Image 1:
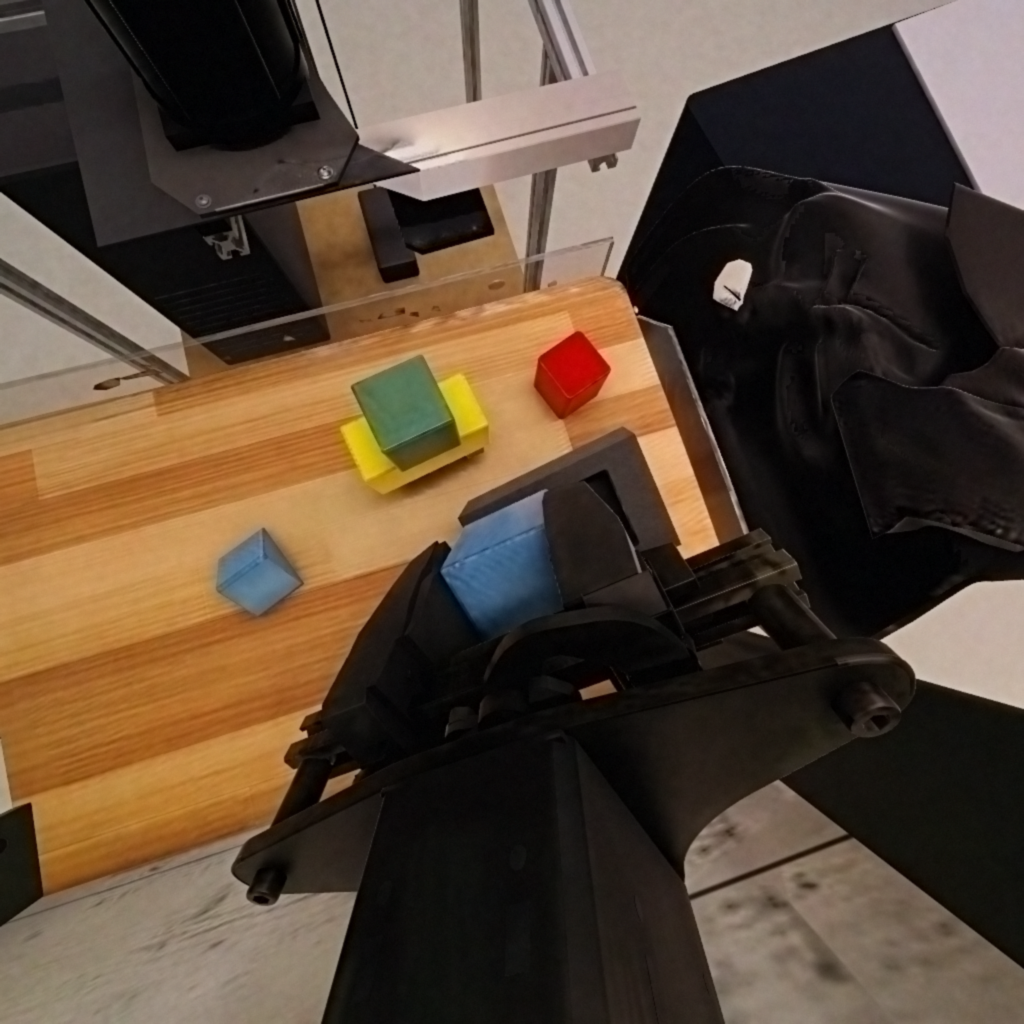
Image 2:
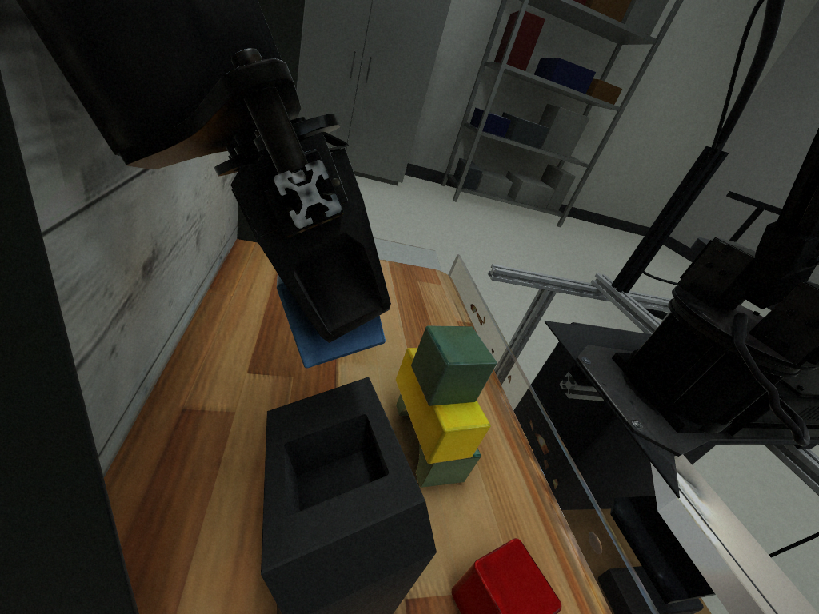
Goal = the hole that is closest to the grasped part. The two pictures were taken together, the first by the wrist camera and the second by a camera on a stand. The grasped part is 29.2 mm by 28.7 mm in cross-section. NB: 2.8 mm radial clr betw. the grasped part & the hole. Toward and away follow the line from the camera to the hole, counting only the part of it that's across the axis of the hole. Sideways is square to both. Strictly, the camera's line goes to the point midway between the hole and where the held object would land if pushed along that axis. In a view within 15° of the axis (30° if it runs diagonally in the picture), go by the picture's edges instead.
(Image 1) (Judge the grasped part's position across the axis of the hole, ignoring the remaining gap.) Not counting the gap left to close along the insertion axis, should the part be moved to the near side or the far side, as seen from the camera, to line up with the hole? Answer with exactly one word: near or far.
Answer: far
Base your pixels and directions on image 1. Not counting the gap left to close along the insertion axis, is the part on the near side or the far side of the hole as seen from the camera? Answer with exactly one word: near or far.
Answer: near
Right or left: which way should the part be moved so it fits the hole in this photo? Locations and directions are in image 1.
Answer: right
